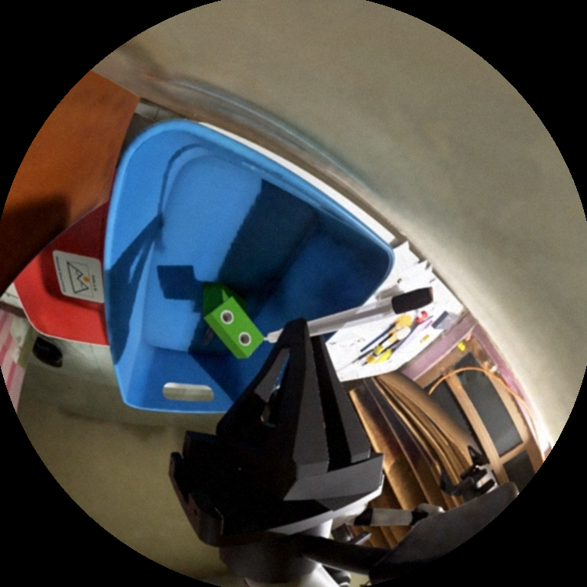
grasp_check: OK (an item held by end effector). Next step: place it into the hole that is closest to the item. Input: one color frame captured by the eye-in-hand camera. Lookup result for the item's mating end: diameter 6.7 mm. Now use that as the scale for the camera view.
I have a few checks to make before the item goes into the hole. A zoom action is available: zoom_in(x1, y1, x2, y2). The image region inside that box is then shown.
zoom_in(190, 300, 290, 400)
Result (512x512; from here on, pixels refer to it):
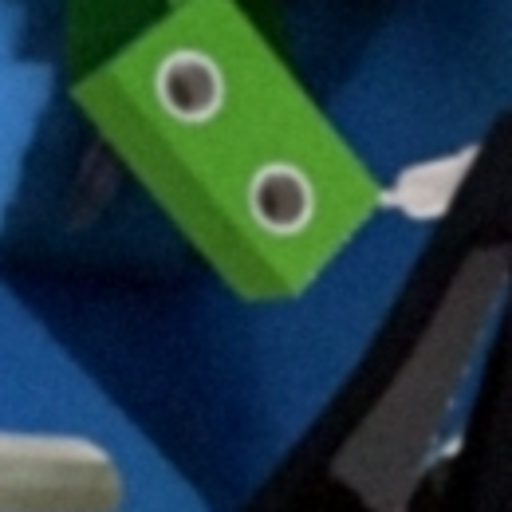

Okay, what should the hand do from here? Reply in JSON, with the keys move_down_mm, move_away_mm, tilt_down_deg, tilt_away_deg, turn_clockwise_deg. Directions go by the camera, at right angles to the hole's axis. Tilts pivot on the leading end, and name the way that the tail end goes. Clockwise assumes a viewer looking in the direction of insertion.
{"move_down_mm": -3.9, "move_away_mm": -1.0, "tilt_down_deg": 0, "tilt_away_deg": 1, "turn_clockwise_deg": 0}

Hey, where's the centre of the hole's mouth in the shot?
[281, 198]

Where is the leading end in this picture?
[383, 200]

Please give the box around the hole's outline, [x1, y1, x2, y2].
[256, 171, 305, 226]

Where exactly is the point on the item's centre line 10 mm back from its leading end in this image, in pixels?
[422, 191]

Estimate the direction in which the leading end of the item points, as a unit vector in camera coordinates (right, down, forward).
[-0.63, 0.29, 0.72]

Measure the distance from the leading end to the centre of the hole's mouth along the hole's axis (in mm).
27.6 mm

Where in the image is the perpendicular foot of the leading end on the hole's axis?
[371, 175]

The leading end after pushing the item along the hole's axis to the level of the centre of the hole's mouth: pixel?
[292, 220]
